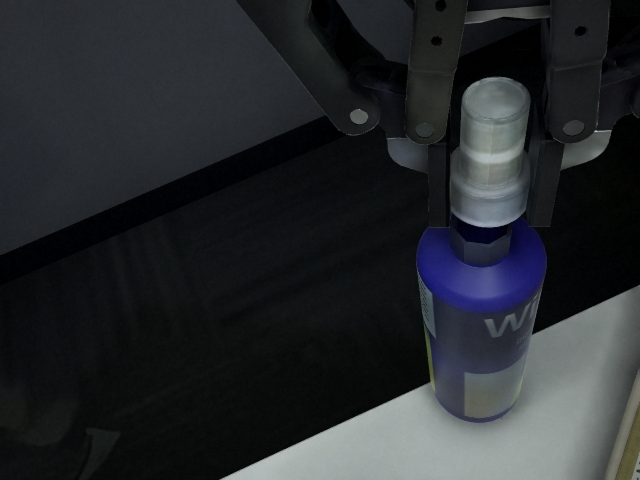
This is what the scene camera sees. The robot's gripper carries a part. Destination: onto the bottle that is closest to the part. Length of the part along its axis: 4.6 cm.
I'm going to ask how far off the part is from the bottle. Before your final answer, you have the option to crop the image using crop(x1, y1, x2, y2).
crop(320, 40, 610, 330)
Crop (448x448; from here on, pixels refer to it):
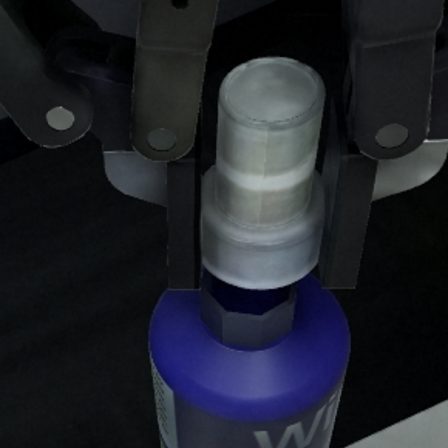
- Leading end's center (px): [257, 238]
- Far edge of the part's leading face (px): [260, 190]
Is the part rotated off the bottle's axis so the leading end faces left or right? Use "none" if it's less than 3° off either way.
none
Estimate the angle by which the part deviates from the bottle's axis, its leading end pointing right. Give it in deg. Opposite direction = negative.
-1
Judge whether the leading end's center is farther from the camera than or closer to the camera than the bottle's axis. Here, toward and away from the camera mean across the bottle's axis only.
Farther
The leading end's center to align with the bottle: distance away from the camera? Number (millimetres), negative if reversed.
-2.7
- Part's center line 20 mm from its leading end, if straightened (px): [261, 178]
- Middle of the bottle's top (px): [249, 281]
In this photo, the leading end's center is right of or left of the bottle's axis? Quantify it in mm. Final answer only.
1.2 mm right
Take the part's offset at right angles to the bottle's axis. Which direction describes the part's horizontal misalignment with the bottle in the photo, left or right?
Right
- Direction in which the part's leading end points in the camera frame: [0.18, 0.55, 0.81]
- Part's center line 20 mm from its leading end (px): [263, 180]
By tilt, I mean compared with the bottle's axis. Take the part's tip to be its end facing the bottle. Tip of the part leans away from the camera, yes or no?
Yes
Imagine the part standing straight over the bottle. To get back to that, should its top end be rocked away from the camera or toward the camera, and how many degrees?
Away from the camera, 2 degrees.
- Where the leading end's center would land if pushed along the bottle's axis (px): [255, 272]
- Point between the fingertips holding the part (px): [257, 255]
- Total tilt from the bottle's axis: 2°
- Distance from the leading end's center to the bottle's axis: 3.0 mm
